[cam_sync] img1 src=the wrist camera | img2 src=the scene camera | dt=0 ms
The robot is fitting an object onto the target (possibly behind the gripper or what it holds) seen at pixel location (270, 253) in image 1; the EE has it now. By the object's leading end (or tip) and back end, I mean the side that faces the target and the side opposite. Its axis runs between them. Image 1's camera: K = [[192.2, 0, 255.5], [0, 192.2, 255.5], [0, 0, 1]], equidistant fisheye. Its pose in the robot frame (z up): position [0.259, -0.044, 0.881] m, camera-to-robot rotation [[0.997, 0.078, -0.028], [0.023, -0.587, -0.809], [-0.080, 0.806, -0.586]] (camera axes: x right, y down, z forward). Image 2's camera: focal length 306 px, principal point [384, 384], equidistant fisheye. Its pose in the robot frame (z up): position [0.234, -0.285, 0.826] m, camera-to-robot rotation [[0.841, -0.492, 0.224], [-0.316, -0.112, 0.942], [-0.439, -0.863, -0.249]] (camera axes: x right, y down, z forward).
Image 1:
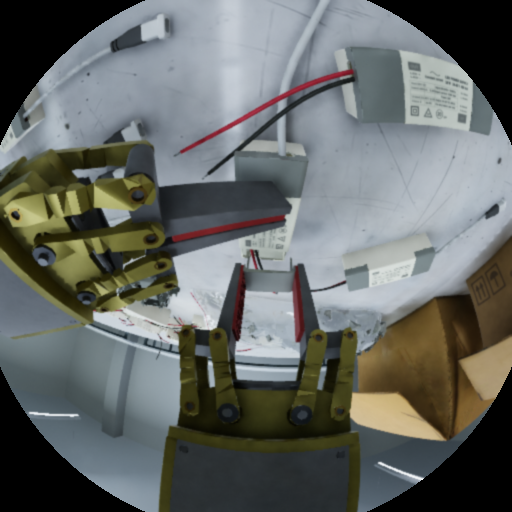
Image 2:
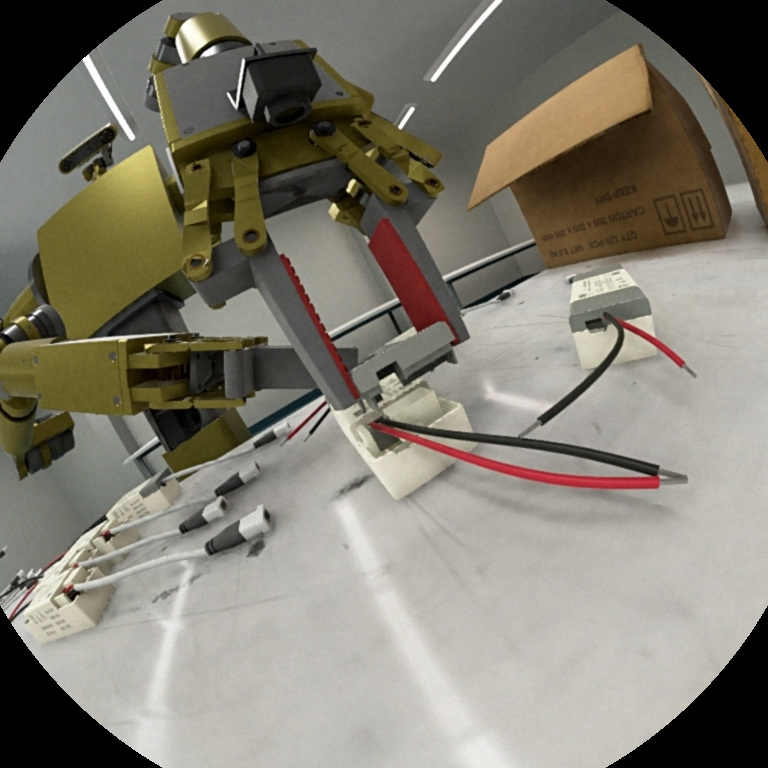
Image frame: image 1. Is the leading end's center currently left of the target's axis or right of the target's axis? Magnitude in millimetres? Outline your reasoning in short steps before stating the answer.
Leading end at [269, 266], target at [270, 253]
Gap along the axis ≈ 6.3 mm
Pushed straight on, it lands at [269, 260]
Its miss has a component of 0.7 px left
Scale that way ≈ 1.18 px/mm
Offset = 0.7 / 1.18 = 0.6 mm
Answer: 0.6 mm left
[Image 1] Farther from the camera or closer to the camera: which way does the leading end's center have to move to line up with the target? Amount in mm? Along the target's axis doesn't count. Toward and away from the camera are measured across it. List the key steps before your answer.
Image 1: leading end at [269, 266], target at [270, 253]
Image 2: leading end at [410, 390], target at [407, 400]
Let g be the gap along the axis, d the offset away from image 1's camera, and s the offset to the right in image 1
s ≈ -0.6 mm
In image 1 it looks 10.5 mm out along the axis: 0.8 g + 0.6 d = 10.5
In image 2 it looks 3.1 mm out along the axis: 0.94 g - 0.31 d + 0.11 s = 3.1
Solving: g = 6.3 mm, d = 9.0 mm
Answer: 9.0 mm closer
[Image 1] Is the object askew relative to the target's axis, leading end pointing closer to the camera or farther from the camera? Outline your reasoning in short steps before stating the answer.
If it were straight, the object would be seen about 57° from end-on
It's seen about 46° from end-on
Its back end leans 57 - 46 = 11° closer to the camera, so its leading end points farther from the camera
Answer: Farther
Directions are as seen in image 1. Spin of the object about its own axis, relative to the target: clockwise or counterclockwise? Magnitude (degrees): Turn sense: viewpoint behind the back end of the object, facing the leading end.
4 deg counterclockwise
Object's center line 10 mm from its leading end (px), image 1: [269, 275]
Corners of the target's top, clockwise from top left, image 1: [259, 248], [284, 250], [282, 259], [258, 257]
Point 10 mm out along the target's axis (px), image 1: [270, 263]
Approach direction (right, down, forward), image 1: [0.08, -0.81, 0.59]
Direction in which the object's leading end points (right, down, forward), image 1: [0.08, -0.69, 0.72]
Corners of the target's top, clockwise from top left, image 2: [382, 410], [421, 386], [434, 390], [392, 416]
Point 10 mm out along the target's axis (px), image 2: [397, 379]
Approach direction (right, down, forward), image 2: [0.44, 0.86, 0.25]
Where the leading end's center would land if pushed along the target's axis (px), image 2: [416, 404]
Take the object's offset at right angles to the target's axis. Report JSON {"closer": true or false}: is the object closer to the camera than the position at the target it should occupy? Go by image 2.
{"closer": true}
